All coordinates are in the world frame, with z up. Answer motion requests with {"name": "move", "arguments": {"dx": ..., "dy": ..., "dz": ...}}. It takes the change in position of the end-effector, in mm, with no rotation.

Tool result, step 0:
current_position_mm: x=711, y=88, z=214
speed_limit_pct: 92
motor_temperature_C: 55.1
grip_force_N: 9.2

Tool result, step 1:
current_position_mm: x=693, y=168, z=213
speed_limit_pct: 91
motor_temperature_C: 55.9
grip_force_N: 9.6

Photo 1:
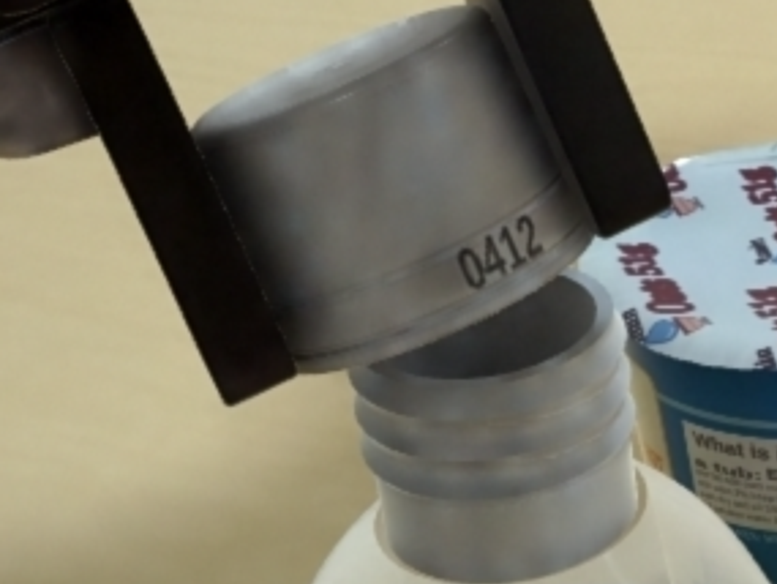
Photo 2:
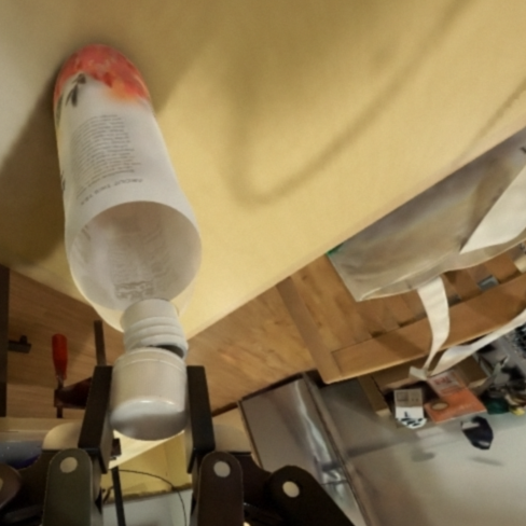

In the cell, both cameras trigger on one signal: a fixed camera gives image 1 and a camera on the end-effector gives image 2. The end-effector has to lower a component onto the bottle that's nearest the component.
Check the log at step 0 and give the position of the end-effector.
x=711, y=88, z=214
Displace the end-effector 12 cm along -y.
{"name": "move", "arguments": {"dx": 0, "dy": -120, "dz": 0}}
